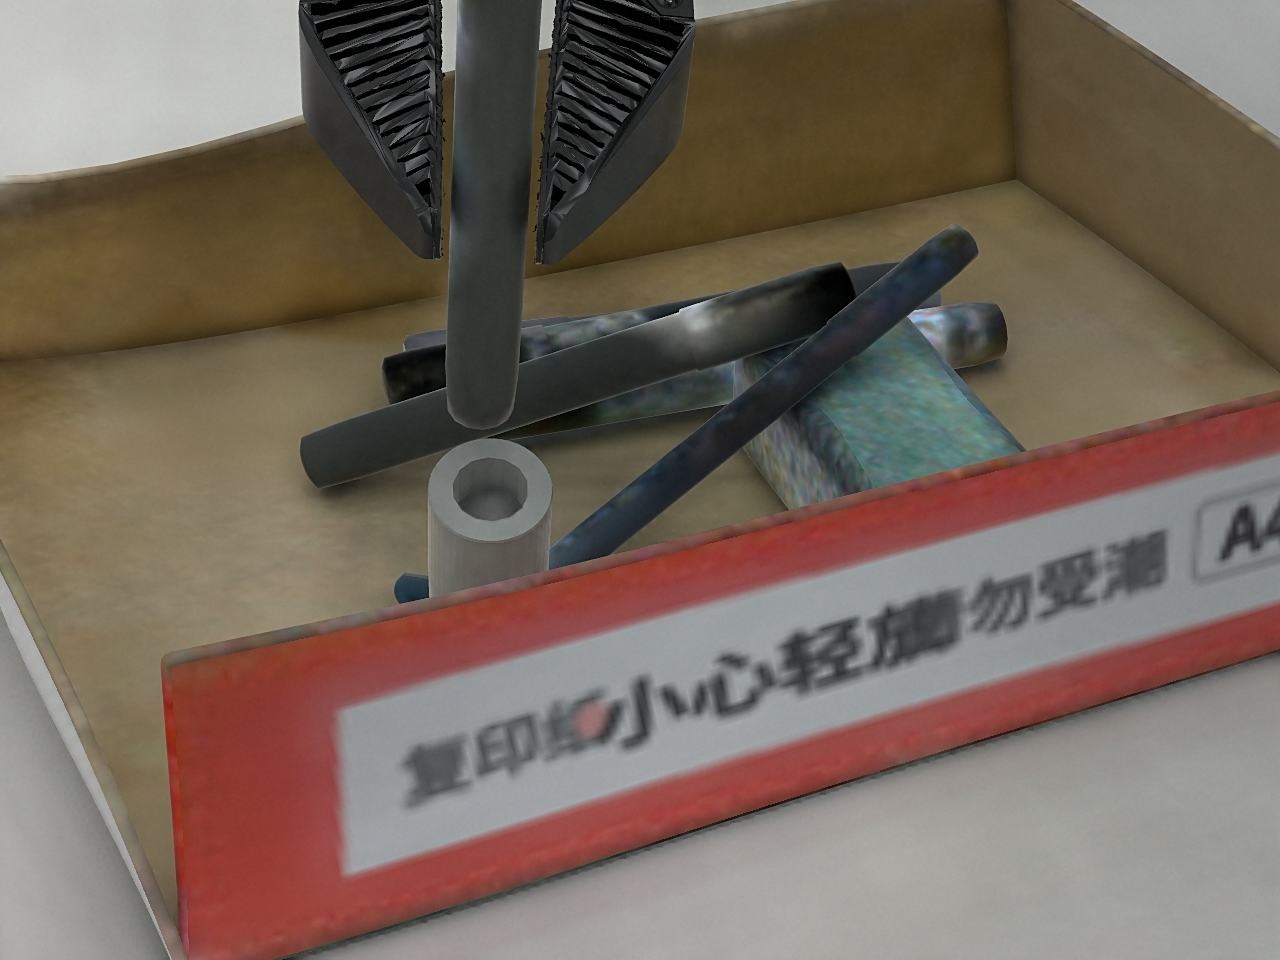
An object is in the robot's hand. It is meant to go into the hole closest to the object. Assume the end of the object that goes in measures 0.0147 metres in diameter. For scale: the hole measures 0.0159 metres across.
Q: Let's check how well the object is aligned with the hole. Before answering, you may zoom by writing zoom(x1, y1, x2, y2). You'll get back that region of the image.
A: zoom(250, 220, 690, 660)
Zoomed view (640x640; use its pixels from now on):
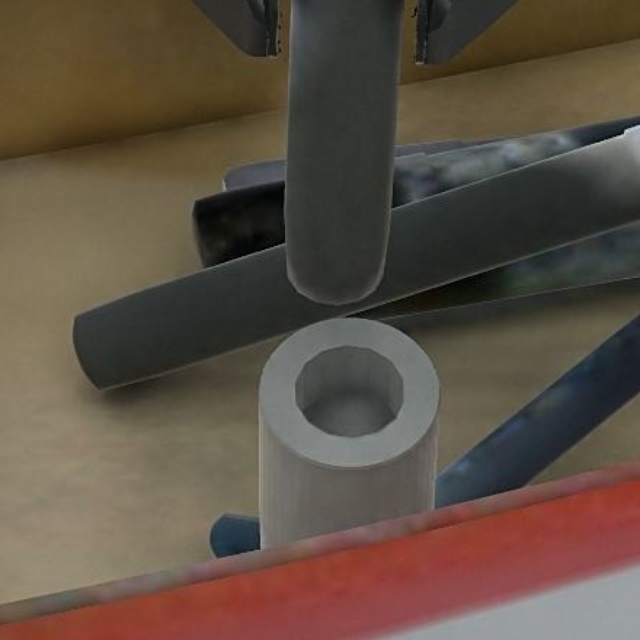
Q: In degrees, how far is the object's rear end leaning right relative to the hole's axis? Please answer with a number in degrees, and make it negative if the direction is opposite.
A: 1
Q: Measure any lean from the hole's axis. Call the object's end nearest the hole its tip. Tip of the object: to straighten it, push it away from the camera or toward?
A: Away
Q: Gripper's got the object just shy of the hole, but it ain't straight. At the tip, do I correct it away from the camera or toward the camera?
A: Away
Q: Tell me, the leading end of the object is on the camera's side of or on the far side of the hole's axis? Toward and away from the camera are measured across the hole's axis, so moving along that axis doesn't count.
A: far side
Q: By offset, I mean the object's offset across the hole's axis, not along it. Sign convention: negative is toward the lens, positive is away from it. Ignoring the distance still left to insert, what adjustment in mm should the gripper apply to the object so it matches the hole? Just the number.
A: -6.3
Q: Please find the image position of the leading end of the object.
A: (334, 275)
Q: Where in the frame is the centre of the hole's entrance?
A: (349, 391)
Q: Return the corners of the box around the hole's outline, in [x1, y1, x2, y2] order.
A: [294, 346, 405, 437]
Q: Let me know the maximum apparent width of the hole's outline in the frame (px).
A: 111 px
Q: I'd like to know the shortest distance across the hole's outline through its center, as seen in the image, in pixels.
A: 91 px
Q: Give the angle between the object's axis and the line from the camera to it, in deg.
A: 42 deg
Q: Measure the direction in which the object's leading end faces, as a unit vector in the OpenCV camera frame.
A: [-0.08, 0.64, 0.76]
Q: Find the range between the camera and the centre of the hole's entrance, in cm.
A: 58.0 cm
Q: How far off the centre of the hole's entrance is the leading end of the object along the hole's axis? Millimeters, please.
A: 19.6 mm
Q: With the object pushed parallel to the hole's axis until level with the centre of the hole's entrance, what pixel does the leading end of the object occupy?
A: (332, 354)
